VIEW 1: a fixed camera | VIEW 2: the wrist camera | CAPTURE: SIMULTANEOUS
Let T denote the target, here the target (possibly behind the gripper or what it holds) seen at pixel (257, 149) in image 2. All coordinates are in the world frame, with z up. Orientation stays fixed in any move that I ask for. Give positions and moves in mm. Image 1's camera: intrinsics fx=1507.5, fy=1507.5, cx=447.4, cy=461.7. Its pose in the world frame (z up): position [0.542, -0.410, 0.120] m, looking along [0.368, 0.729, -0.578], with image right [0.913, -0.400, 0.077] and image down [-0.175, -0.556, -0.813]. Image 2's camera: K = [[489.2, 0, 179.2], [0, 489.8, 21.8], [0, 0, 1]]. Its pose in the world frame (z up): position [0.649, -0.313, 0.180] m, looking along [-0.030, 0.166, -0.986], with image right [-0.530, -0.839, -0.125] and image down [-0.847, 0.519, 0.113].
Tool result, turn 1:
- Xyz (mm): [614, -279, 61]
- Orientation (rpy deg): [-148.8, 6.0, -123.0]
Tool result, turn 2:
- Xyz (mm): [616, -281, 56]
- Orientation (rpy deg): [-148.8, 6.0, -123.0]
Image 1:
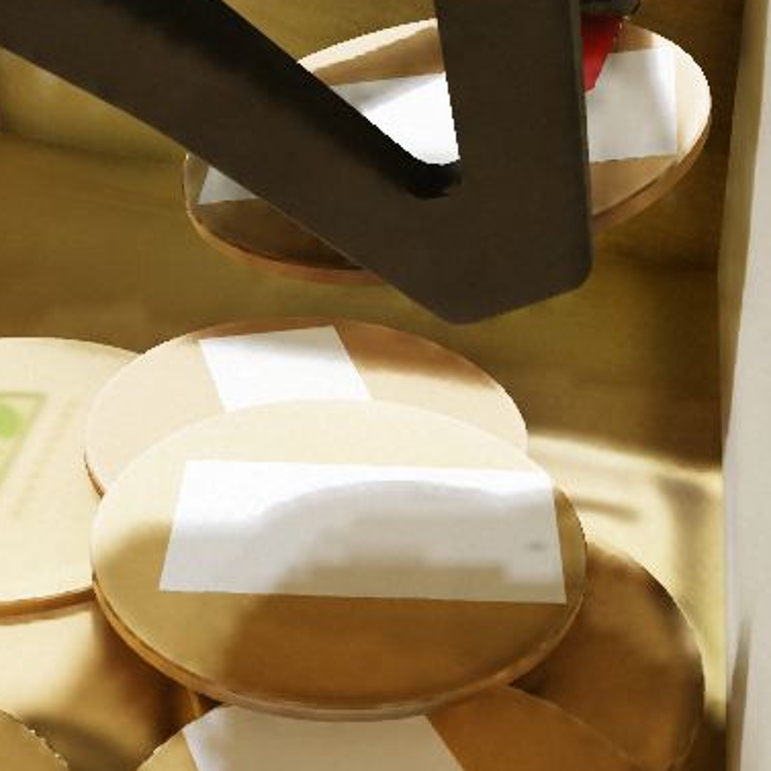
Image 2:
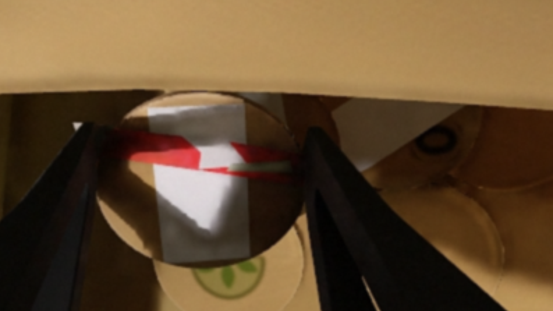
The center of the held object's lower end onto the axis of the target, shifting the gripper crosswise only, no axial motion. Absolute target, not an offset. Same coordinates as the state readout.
[602, -292, 56]
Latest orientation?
[-148.8, 6.0, -123.0]
